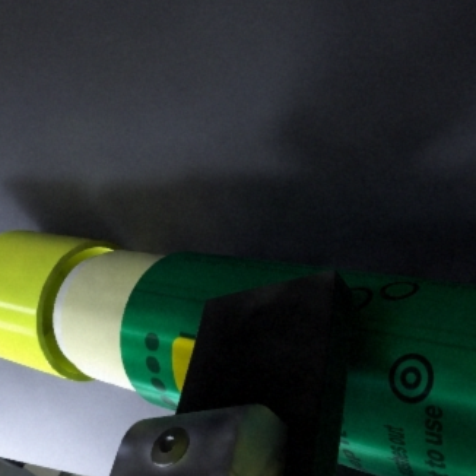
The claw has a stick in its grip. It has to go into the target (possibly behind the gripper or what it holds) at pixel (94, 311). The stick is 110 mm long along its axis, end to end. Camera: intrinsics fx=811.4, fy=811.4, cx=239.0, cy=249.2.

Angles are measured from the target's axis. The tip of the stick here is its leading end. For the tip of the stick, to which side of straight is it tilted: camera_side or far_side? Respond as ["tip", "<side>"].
["tip", "far_side"]

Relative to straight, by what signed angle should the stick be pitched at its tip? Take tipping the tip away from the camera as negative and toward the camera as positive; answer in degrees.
+4.5°

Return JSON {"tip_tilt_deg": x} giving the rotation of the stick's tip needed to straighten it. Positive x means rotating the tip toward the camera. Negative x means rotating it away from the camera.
{"tip_tilt_deg": 4.5}

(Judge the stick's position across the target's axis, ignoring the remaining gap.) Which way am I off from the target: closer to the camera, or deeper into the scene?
Closer to the camera.
